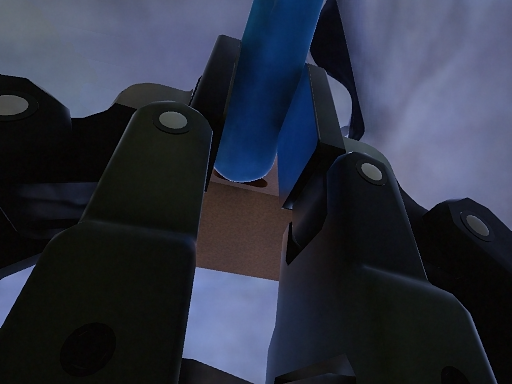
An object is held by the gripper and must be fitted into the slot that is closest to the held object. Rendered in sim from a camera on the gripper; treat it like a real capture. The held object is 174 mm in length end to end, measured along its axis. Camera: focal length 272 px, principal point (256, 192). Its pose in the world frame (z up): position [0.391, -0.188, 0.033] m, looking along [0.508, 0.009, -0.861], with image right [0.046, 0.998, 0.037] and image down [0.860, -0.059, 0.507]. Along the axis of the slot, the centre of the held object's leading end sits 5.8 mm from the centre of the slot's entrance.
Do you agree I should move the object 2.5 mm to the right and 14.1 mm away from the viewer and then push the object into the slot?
No. Swing the object's tail end 15° away from the viewer, pivoting on its leading end. Then make that move, and slide it straight in.

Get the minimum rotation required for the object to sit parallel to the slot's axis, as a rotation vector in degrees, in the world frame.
[-5, -15, 0]

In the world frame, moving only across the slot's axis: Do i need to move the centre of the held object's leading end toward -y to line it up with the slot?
No

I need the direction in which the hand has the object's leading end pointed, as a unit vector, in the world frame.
[0.92, -0.30, -0.26]

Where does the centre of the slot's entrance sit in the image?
(240, 177)

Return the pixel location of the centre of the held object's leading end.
(234, 179)

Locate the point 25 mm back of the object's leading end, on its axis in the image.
(250, 124)

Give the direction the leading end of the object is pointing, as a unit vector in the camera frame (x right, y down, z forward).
[-0.27, 0.67, 0.69]

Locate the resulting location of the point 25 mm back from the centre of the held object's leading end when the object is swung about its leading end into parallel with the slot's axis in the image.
(250, 116)

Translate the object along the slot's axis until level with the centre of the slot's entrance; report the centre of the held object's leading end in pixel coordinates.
(230, 191)
